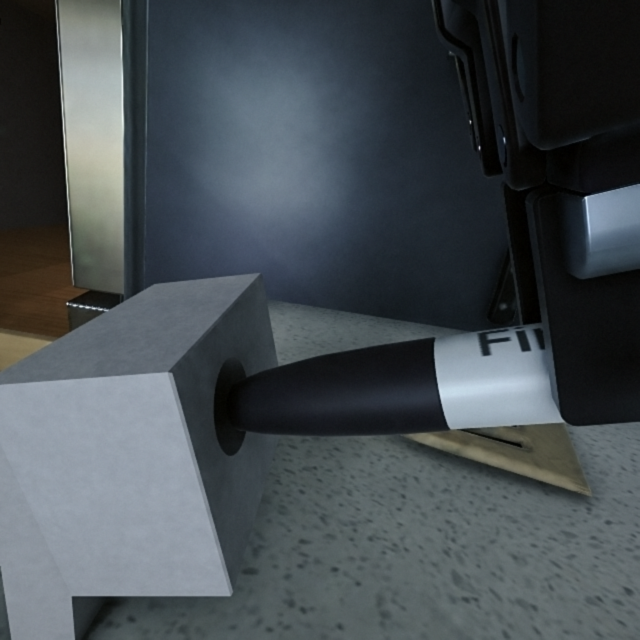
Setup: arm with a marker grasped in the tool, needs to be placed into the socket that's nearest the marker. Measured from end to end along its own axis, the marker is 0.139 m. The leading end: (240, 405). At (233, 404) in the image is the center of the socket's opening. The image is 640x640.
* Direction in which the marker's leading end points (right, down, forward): [-0.92, 0.17, 0.35]
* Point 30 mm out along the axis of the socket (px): (347, 397)
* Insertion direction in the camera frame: [-0.99, 0.09, 0.13]
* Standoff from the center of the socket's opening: 1.9 mm
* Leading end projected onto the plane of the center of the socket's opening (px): (233, 405)
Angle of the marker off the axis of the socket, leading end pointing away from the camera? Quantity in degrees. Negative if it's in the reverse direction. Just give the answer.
+14
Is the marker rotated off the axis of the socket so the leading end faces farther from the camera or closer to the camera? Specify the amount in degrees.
Farther, 14°
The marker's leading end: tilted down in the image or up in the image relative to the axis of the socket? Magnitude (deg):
Down, 3°
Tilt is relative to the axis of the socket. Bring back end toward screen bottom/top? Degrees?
Toward screen bottom, 3°
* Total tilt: 14°
